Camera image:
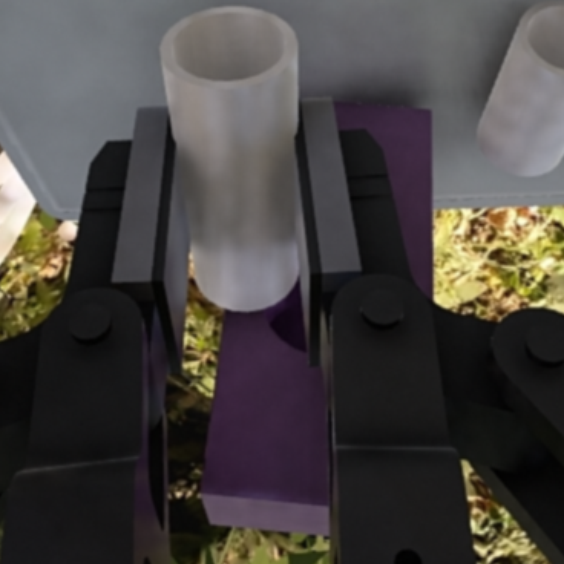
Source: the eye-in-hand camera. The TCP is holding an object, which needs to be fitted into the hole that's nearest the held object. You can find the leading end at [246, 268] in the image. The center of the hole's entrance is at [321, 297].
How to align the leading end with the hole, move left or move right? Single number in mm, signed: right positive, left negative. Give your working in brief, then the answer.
Leading end at [246, 268], hole at [321, 297]
Gap along the axis ≈ 5.3 mm
Pushed straight in, it lands at [246, 280]
Its miss has a component of 75.4 px left
Scale that way ≈ 5.33 px/mm
Offset = 75.4 / 5.33 = 14.1 mm
So: 14.1

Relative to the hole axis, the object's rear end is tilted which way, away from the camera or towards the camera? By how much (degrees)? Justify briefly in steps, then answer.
If it were straight, the object would be seen about 25° from end-on
It's seen about 38° from end-on
Its rear end leans 38 - 25 = 13° away from the camera, so its leading end points towards the camera
So: away, 13°

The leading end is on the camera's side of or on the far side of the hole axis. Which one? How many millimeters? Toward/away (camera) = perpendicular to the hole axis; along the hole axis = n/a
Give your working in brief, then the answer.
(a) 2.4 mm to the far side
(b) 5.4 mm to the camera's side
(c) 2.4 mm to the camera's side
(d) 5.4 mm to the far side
Leading end at [246, 268], hole at [321, 297]
Gap along the axis ≈ 5.3 mm
Pushed straight in, it lands at [246, 280]
Its miss has a component of 11.9 px away from the camera
Scale that way ≈ 4.95 px/mm
Offset = 11.9 / 4.95 = 2.4 mm
So: a

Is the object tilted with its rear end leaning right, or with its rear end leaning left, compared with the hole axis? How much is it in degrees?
left, 3°

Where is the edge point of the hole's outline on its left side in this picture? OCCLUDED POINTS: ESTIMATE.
[261, 292]

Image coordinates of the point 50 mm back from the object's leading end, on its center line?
[228, 45]

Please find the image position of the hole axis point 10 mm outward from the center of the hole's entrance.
[325, 275]
